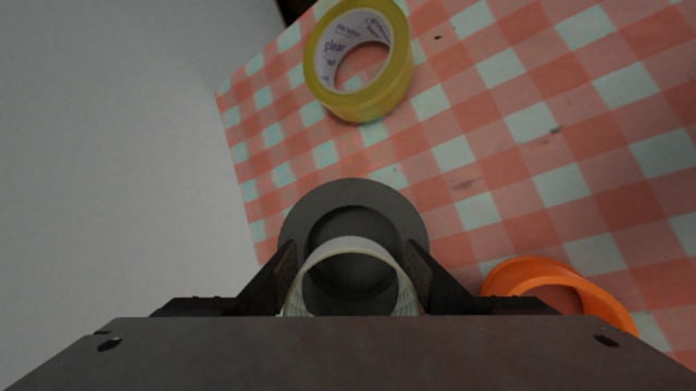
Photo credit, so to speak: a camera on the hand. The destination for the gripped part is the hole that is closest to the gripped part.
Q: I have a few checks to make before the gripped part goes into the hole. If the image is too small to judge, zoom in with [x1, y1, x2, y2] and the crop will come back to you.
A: [190, 121, 460, 391]
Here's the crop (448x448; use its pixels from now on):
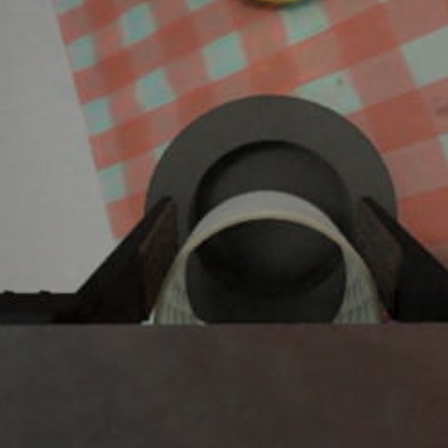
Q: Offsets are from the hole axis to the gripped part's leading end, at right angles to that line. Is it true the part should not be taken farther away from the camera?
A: Yes
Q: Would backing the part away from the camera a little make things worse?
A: Yes
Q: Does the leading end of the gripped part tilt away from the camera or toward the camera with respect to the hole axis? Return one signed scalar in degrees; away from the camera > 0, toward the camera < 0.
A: 6
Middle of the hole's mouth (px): (271, 221)
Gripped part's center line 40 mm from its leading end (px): (268, 320)
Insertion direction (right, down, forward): [-0.01, -0.08, 1.00]
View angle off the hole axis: 19 degrees
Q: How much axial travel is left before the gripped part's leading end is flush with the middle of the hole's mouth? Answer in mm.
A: Can't tell exactly at this size: roughly 7 to 28 mm. A closer look would settle it.
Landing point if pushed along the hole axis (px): (265, 261)
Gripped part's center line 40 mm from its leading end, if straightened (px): (267, 331)
